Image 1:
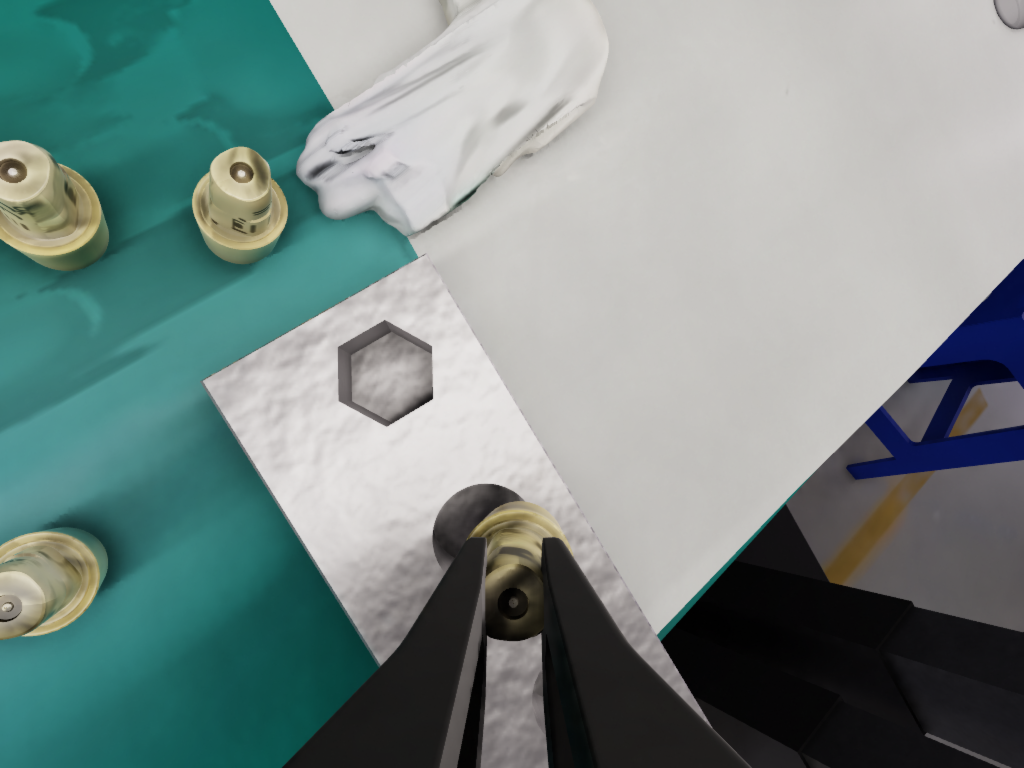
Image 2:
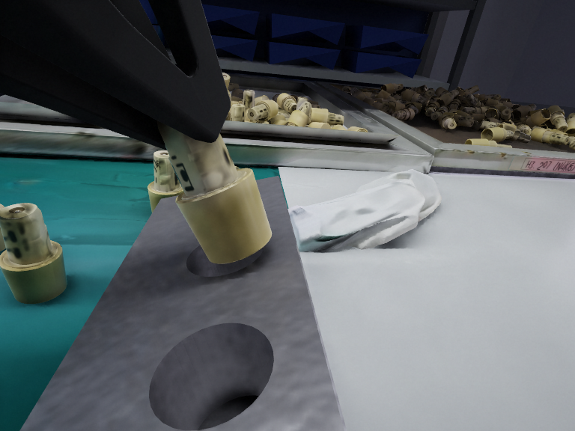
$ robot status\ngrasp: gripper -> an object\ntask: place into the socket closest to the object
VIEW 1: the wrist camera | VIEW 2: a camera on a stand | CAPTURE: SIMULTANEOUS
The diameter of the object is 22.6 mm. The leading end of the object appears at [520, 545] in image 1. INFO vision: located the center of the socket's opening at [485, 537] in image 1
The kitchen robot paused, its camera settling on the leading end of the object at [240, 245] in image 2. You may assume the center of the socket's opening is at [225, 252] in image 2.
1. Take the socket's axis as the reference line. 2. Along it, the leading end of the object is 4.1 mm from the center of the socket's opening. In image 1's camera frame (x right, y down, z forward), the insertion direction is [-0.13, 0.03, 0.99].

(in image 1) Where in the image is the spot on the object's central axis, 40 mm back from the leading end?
[511, 603]
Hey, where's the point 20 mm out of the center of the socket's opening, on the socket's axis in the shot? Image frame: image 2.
[208, 193]
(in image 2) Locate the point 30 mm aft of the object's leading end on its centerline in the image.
[198, 147]
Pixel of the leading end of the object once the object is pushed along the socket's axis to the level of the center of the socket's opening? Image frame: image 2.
[243, 257]
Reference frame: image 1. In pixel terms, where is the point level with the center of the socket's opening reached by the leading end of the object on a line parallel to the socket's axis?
[518, 541]
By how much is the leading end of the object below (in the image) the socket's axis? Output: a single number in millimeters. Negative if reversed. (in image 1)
1
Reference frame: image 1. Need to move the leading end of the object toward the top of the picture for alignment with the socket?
Yes
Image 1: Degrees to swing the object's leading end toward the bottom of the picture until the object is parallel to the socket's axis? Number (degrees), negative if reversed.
0
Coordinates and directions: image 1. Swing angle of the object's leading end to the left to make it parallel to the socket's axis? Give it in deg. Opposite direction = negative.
10
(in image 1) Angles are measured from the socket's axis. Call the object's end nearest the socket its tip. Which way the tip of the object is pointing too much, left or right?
It points too much to the right.
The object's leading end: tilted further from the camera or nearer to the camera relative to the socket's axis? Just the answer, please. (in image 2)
Nearer
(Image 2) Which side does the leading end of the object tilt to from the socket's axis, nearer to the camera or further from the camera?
Nearer
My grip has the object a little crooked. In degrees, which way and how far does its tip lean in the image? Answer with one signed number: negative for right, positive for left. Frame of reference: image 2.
-8°
